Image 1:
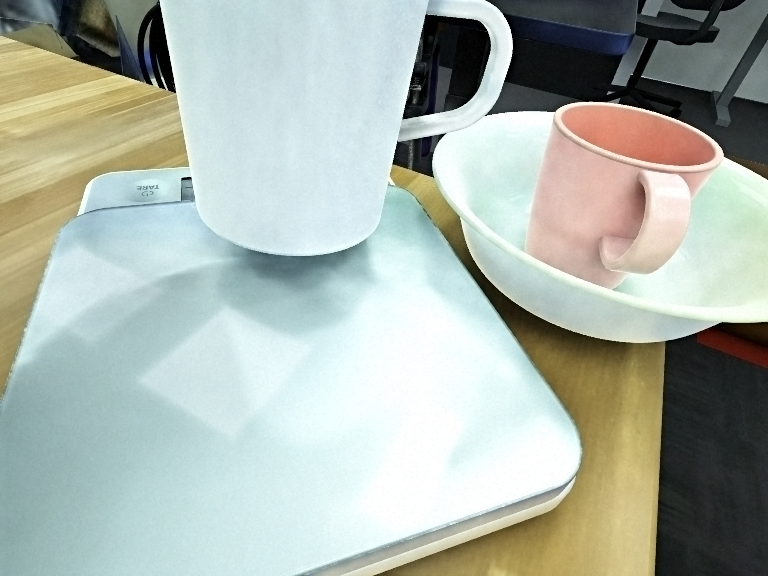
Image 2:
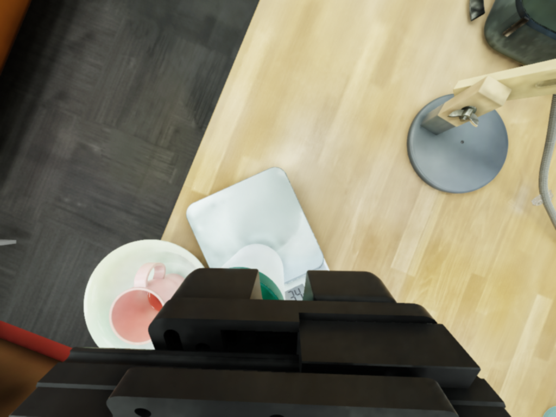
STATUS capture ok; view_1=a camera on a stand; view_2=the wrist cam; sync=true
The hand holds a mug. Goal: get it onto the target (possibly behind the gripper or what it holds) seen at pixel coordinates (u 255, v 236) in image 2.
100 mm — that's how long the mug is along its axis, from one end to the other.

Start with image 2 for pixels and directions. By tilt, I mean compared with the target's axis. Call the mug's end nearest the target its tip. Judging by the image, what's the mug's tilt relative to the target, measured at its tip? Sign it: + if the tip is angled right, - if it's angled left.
3.6°

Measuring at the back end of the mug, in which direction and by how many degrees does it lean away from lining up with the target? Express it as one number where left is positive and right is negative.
+3.6°

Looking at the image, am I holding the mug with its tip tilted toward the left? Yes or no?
No

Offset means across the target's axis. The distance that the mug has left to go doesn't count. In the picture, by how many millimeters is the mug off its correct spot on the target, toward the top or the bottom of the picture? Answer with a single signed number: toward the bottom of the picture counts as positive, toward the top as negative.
+38.4 mm

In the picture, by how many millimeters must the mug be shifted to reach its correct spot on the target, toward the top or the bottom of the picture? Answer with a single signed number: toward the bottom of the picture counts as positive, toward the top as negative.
-38.4 mm

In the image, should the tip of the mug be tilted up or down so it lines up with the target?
down

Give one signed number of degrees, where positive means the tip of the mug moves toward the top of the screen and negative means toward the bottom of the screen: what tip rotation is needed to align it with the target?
-4.0

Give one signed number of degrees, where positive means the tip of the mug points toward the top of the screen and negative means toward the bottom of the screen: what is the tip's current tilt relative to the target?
4.0

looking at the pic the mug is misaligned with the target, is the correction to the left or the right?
to the left

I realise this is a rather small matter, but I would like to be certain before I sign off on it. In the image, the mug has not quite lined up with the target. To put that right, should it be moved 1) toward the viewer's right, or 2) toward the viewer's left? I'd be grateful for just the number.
2
